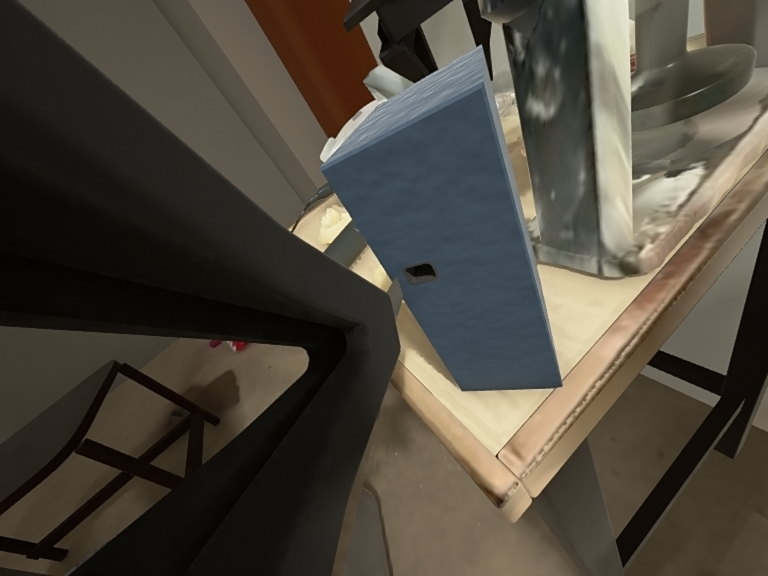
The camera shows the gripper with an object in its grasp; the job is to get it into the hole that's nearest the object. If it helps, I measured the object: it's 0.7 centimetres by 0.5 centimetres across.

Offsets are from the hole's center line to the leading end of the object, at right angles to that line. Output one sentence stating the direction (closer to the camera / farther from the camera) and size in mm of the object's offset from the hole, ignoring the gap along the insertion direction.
The object is 1.9 mm farther from the camera.

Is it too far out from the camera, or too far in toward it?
Too far out from the camera, 1.9 mm.

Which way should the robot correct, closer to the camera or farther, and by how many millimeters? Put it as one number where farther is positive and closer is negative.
-1.9 mm

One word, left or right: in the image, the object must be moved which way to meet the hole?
right

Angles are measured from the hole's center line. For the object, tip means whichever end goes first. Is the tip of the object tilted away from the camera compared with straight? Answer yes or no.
no

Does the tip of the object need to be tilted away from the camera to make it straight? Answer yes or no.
yes
